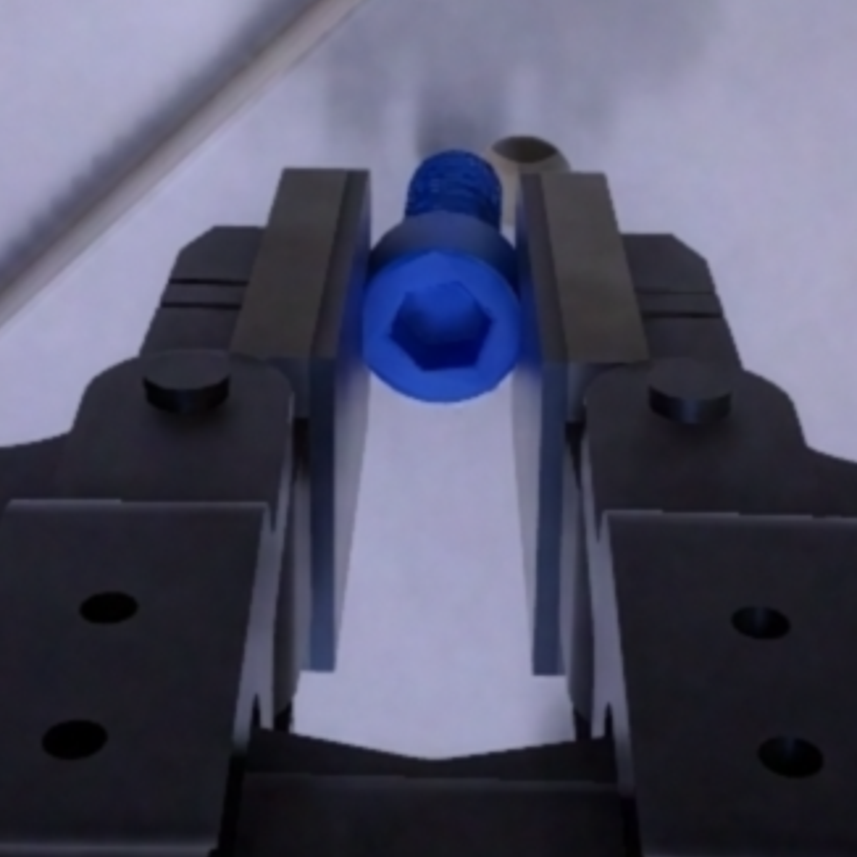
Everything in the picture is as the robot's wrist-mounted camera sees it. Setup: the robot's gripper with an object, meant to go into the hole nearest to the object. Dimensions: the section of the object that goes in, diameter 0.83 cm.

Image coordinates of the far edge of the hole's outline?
(518, 227)
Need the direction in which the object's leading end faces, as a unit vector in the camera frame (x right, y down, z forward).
[0.08, -0.29, 0.95]
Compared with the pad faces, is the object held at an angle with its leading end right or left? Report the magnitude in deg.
Right, 3 degrees
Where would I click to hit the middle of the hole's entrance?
(522, 182)
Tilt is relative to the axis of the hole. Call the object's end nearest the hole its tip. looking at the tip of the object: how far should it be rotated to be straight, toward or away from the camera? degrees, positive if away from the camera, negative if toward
-4°
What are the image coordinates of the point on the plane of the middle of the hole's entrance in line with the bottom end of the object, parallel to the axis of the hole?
(458, 170)
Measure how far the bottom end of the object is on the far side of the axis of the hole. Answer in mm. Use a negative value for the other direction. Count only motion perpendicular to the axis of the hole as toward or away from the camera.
-0.6
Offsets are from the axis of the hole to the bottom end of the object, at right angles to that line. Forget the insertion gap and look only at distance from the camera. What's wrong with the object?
Too close to the camera.
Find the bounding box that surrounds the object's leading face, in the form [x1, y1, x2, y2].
[408, 148, 502, 235]
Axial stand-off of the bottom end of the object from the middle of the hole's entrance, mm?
4.6 mm
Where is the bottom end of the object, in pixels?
(455, 192)
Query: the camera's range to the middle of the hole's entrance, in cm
18.2 cm
